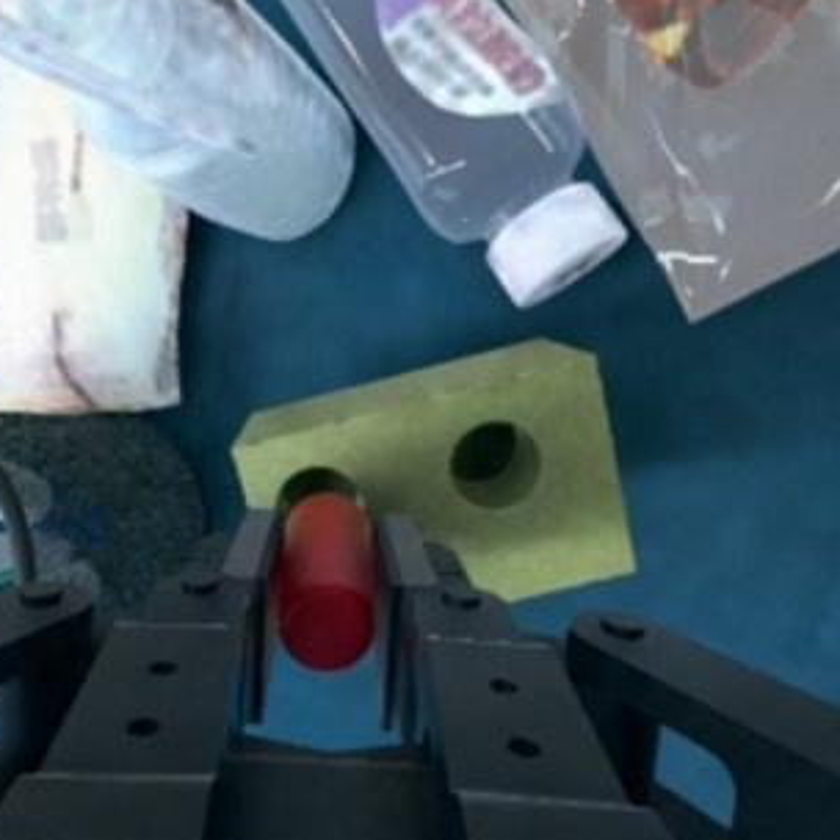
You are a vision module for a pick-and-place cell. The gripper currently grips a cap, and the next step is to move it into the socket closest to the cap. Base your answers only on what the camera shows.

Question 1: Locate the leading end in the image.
(327, 534)

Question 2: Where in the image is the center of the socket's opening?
(318, 509)

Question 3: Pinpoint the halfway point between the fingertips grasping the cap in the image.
(327, 577)

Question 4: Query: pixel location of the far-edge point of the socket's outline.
(317, 551)

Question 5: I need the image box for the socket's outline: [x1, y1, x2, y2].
[274, 467, 362, 551]

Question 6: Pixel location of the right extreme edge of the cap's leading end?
(371, 535)

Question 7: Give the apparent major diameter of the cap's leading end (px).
87

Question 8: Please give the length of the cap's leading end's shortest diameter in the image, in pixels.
82

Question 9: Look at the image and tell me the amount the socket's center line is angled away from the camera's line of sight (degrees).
18

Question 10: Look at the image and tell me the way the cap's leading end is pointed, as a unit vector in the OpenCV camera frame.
[0.02, -0.20, 0.98]

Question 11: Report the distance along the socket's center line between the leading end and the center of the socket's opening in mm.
5.2 mm

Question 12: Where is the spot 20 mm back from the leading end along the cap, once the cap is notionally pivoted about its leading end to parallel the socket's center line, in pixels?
(327, 571)

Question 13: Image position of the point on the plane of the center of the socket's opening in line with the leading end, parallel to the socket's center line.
(327, 525)

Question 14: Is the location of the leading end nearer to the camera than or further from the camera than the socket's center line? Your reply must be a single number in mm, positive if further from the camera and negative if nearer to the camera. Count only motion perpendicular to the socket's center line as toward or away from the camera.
3.5

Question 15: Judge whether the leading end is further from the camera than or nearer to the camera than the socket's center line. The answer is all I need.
Further

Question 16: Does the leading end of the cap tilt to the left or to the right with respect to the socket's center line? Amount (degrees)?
0°

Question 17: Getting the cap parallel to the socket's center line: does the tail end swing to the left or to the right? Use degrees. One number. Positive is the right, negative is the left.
0

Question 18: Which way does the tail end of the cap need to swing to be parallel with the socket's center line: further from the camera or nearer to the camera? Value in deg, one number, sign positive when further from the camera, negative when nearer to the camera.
0
